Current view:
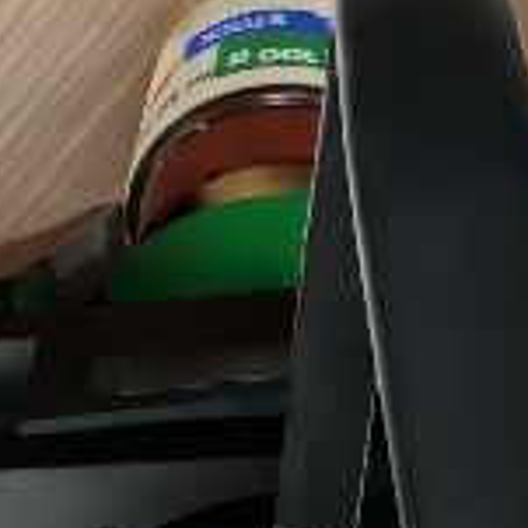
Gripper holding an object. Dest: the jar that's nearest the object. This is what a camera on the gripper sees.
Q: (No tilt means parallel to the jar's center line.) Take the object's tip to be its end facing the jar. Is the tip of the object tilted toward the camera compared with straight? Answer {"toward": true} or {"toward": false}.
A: {"toward": true}

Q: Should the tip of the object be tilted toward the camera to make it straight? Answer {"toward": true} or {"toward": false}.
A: {"toward": false}
